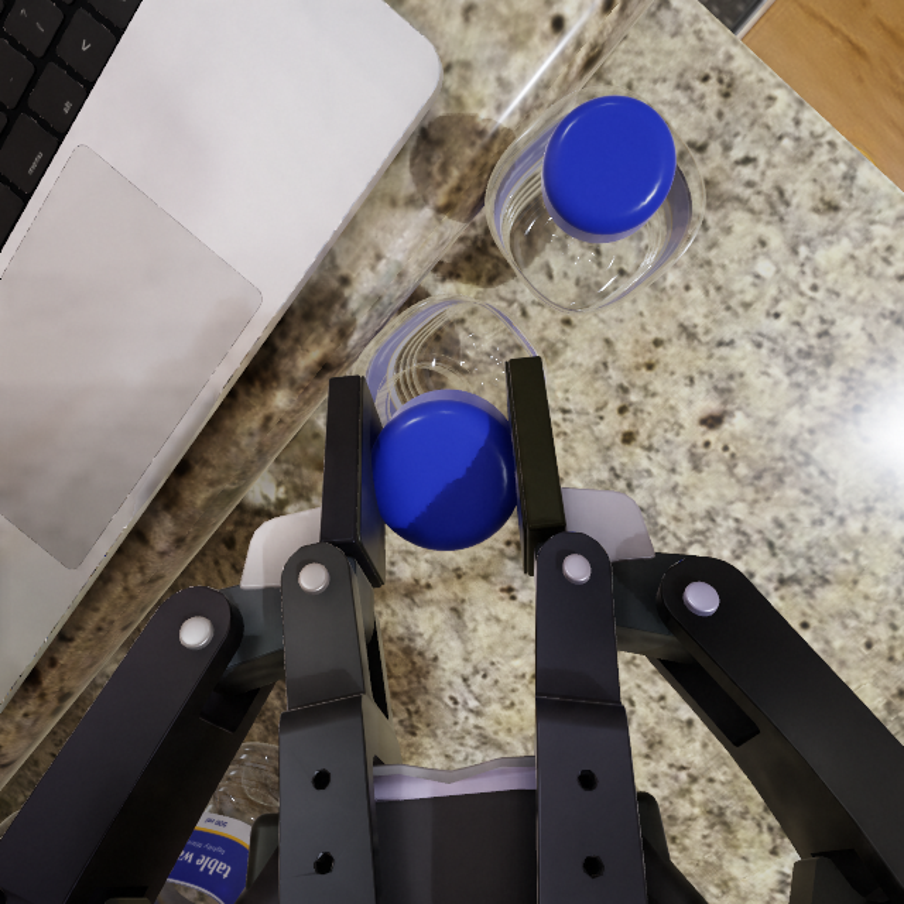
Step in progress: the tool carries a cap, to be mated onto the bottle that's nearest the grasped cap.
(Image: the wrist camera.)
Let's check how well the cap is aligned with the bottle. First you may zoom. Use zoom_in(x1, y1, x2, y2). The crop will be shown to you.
zoom_in(320, 270, 640, 590)
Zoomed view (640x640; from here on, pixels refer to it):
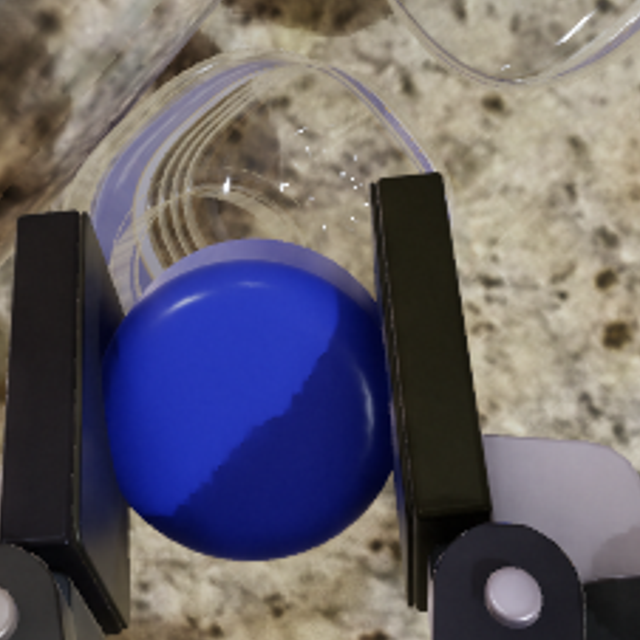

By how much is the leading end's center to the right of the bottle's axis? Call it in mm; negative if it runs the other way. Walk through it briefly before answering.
Leading end at (256, 379), bottle at (198, 291)
Gap along the axis ≈ 31.1 mm
Pushed straight on, it lands at (291, 331)
Its miss has a component of 92.6 px to the right
Scale that way ≈ 7.41 px/mm
Offset = 92.6 / 7.41 = 12.5 mm
So: 12.5

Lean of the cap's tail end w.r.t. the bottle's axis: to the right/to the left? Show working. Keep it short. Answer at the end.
Leading end at (256, 379)
20 mm back along its center line: (246, 423)
If it were straight, that would be at (226, 422)
The difference has a component of 20.0 px to the right
At about 10.35 px/mm, that's 20.0 / 10.35 = 1.9 mm
Its tail end leans asin(1.9 / 20) = 5° that way, so its leading end points to the left
So: Right

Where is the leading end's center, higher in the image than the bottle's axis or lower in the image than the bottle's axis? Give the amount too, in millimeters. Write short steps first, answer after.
Leading end at (256, 379), bottle at (198, 291)
Gap along the axis ≈ 31.1 mm
Pushed straight on, it lands at (291, 331)
Its miss has a component of 37.8 px toward the bottom of the picture
Scale that way ≈ 7.38 px/mm
Offset = 37.8 / 7.38 = 5.1 mm
So: 5.1 mm lower

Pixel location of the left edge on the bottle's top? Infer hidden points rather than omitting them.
(105, 289)

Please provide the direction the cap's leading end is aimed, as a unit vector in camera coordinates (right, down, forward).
[0.05, -0.20, 0.98]

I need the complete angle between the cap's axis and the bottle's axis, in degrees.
6
